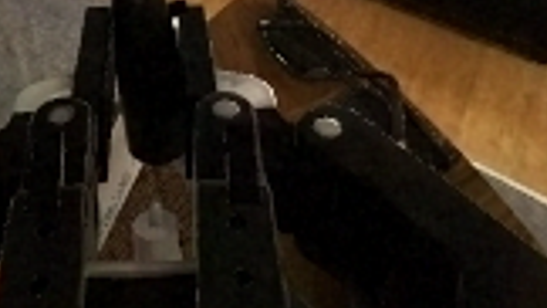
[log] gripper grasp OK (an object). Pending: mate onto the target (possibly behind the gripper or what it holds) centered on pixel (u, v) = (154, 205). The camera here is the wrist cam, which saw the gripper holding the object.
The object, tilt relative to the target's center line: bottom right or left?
right
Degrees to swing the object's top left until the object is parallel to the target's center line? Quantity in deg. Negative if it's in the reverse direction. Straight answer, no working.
-8
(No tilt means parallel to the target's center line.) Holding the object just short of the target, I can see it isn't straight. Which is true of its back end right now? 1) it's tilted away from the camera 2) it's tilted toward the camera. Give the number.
1
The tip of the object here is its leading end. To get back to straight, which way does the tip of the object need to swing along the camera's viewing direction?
Away from the camera
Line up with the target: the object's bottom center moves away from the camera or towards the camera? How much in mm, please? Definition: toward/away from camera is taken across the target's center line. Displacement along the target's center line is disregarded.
away, 7.8 mm
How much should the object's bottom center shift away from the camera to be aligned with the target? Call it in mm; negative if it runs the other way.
7.8
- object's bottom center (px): (160, 138)
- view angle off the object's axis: 45°
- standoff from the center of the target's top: 40.1 mm
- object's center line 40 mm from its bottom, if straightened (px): (162, 27)
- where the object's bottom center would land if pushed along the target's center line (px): (158, 229)
